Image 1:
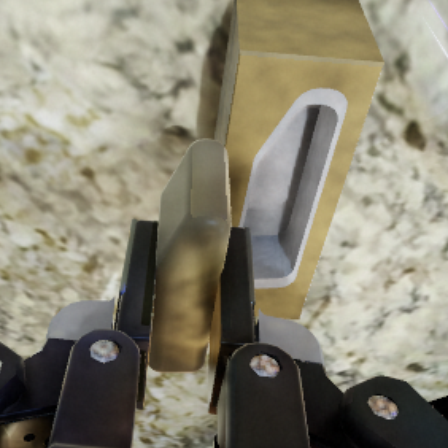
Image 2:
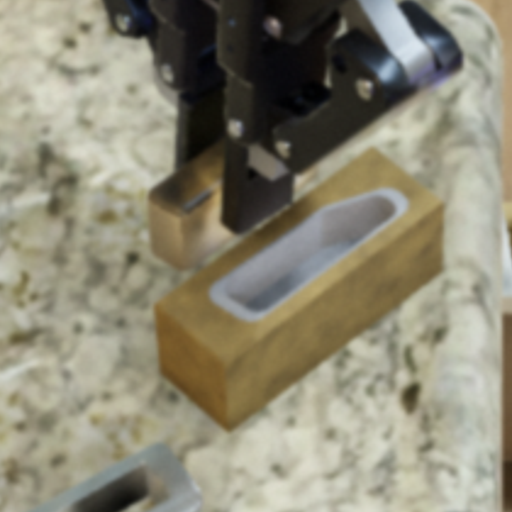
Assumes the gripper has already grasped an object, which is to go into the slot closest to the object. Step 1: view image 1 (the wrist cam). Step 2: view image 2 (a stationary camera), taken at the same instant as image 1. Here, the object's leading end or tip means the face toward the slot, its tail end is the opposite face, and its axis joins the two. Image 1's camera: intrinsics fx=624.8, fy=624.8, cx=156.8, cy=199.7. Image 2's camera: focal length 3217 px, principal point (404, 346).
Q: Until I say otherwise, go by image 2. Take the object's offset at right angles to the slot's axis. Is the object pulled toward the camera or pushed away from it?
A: pushed

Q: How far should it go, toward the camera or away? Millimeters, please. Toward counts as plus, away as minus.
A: +12 mm

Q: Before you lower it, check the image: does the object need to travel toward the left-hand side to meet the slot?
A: No

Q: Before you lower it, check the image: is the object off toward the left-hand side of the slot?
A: Yes
